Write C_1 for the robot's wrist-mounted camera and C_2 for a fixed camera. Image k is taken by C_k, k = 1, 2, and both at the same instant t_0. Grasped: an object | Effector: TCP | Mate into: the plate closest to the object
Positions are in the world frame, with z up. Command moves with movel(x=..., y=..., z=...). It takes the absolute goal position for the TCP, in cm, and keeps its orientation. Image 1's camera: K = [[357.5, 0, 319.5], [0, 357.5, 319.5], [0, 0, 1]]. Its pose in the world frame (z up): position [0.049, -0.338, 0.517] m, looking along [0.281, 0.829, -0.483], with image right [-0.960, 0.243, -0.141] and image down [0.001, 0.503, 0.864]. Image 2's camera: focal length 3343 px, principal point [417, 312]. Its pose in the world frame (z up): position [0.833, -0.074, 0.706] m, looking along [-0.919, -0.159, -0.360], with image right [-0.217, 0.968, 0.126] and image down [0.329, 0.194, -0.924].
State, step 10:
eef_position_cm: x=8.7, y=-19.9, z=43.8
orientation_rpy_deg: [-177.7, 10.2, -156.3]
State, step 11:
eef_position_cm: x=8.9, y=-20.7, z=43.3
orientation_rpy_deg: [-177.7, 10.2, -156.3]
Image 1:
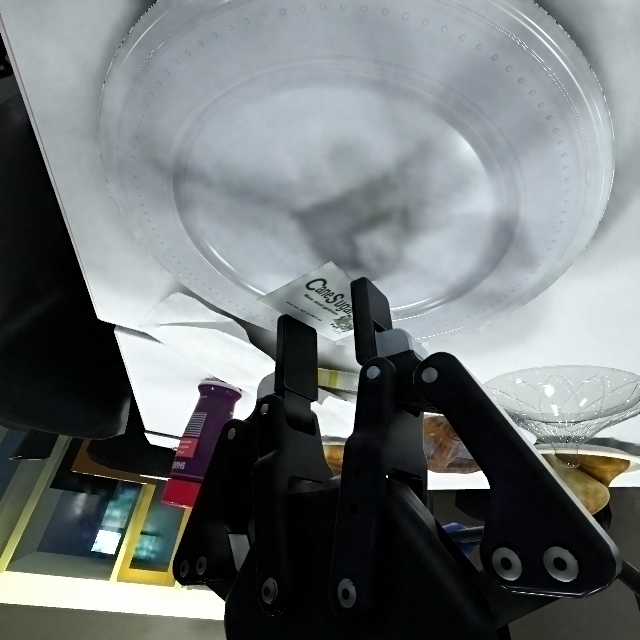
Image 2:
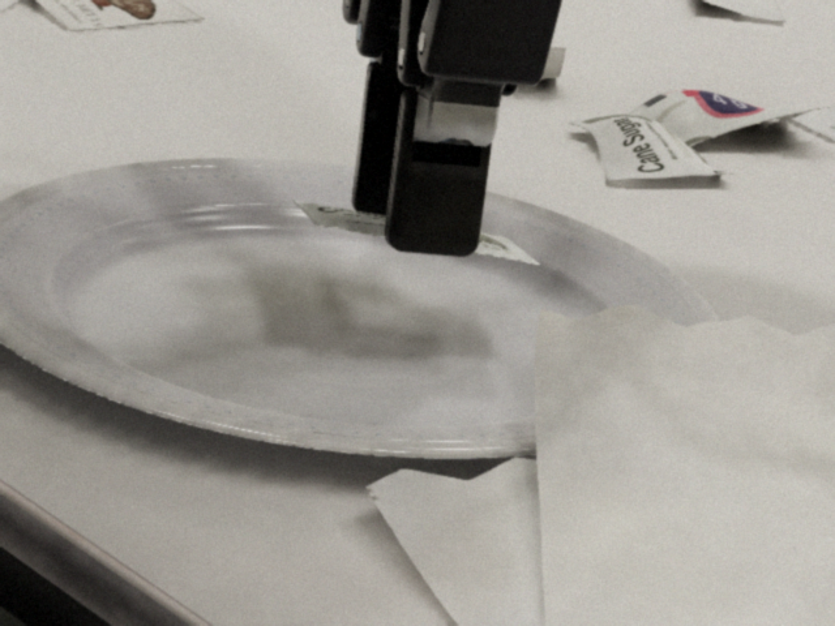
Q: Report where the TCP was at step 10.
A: x=8.7, y=-19.9, z=43.8
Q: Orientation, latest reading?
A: [-177.7, 10.2, -156.3]
